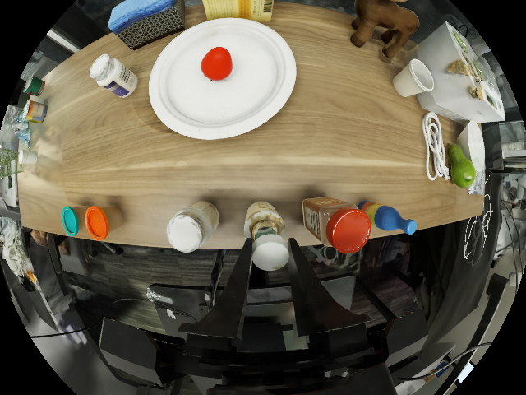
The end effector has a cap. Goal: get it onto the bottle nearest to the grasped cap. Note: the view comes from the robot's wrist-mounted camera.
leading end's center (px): [269, 248]
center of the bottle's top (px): [266, 237]
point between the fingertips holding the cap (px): [267, 241]
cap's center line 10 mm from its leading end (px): [270, 257]
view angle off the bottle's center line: 19°
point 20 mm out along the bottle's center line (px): [268, 245]
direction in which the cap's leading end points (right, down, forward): [-0.04, -0.35, 0.94]
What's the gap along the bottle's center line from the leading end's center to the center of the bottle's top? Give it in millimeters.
Can't tell exactly from this far: roughly 21 to 39 mm. A closer look would settle it.
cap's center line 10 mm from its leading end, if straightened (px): [271, 254]
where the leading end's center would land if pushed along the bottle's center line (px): [266, 237]
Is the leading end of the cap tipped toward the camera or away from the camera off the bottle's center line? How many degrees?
13° toward
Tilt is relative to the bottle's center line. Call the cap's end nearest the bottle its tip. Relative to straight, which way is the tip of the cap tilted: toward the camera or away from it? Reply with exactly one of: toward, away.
toward
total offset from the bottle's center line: 0.3 mm
